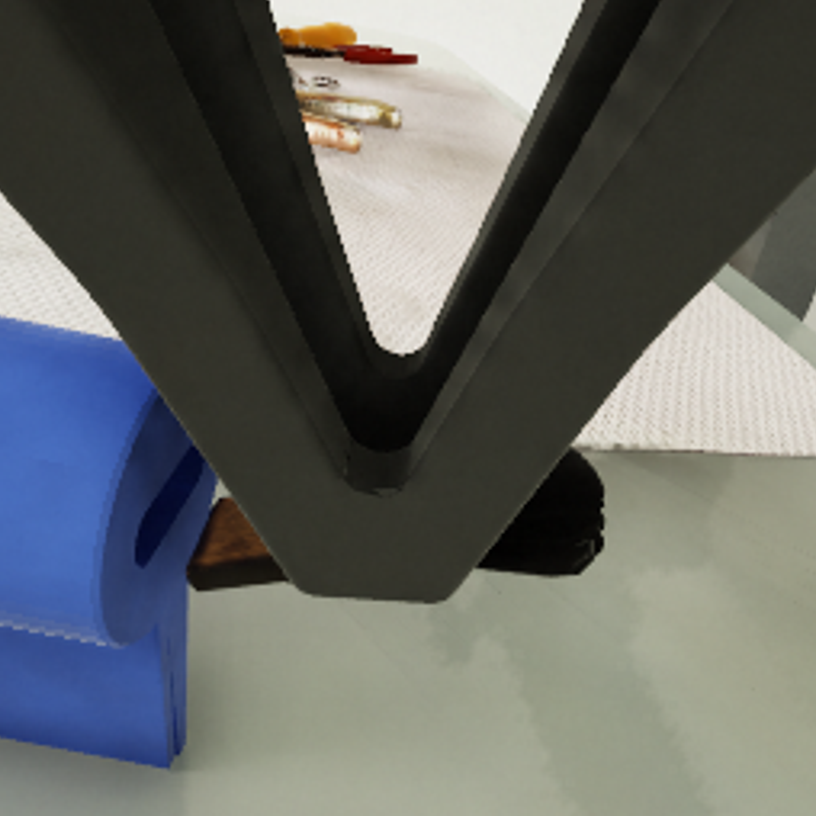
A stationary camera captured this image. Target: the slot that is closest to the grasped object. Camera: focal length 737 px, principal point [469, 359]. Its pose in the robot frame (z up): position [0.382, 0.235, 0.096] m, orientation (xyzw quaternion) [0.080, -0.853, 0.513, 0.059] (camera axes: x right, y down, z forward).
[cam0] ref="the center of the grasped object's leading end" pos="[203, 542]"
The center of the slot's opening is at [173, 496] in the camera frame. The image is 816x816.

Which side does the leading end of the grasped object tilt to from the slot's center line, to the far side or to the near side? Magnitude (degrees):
far side, 8 deg

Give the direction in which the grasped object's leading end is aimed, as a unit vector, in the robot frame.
[0.95, 0.11, -0.30]

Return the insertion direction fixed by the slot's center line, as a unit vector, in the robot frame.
[1.00, 0.00, 0.00]

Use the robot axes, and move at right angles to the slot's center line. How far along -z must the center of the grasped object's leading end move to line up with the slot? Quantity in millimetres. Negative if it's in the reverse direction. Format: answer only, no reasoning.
-4.8

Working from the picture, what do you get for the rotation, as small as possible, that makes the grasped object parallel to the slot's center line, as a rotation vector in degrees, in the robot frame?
[0, -18, -6]

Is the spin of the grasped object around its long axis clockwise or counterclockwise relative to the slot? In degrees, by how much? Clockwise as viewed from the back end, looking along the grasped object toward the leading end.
clockwise, 3 deg

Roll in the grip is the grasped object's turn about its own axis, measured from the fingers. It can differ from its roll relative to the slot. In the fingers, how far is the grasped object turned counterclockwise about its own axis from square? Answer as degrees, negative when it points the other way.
0

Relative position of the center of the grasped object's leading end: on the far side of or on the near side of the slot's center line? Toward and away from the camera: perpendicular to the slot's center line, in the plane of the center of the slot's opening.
far side

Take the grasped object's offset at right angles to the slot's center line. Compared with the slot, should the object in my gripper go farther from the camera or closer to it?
It should go closer to the camera.

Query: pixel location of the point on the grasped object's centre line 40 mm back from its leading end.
[594, 495]

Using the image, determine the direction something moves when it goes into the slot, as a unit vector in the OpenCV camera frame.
[-0.98, -0.20, -0.02]

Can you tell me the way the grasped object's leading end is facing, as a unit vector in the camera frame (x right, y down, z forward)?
[-0.99, 0.13, 0.03]

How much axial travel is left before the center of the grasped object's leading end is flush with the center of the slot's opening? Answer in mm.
3.3 mm

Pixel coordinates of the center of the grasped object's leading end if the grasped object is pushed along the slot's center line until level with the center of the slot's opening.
[171, 536]

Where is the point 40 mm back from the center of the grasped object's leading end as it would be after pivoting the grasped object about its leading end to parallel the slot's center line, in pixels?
[586, 617]
